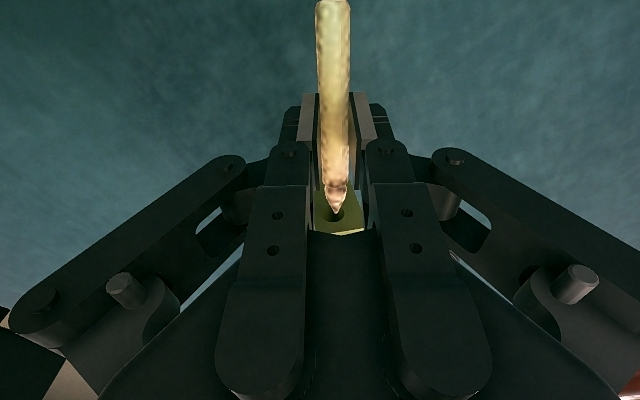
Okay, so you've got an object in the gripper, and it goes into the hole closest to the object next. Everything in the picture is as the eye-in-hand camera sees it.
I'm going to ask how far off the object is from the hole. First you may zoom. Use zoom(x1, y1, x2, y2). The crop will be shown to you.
zoom(270, 120, 400, 250)
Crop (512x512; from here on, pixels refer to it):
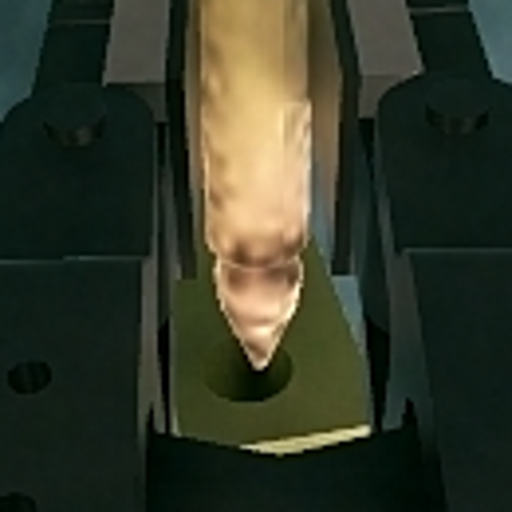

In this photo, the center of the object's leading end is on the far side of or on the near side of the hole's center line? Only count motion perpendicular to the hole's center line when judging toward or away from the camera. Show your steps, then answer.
Leading end at (259, 364), hole at (246, 368)
Gap along the axis ≈ 3.0 mm
Pushed straight in, it lands at (259, 380)
Its miss has a component of 12.1 px to the near side
Scale that way ≈ 5.35 px/mm
Offset = 12.1 / 5.35 = 2.3 mm
Answer: near side

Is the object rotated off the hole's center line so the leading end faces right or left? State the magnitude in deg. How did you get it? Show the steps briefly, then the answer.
Leading end at (259, 364)
30 mm back along its center line: (256, 159)
If it were straight, that would be at (258, 181)
The difference has a component of 2.0 px left
At about 8.6 px/mm, that's 2.0 / 8.6 = 0.2 mm
Its tail end leans asin(0.2 / 30) = 0° that way
Answer: 0°

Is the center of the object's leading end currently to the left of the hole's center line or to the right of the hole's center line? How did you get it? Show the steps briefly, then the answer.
Leading end at (259, 364), hole at (246, 368)
Gap along the axis ≈ 3.0 mm
Pushed straight in, it lands at (259, 380)
Its miss has a component of 12.6 px right
Scale that way ≈ 7.41 px/mm
Offset = 12.6 / 7.41 = 1.7 mm
Answer: right

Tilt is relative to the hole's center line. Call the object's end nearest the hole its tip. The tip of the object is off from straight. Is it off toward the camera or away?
toward

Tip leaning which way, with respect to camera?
Toward the camera.
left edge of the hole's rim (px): (200, 369)
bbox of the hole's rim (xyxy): [200, 336, 293, 402]
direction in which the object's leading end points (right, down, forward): [0.04, 0.83, 0.55]
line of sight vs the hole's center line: 44°
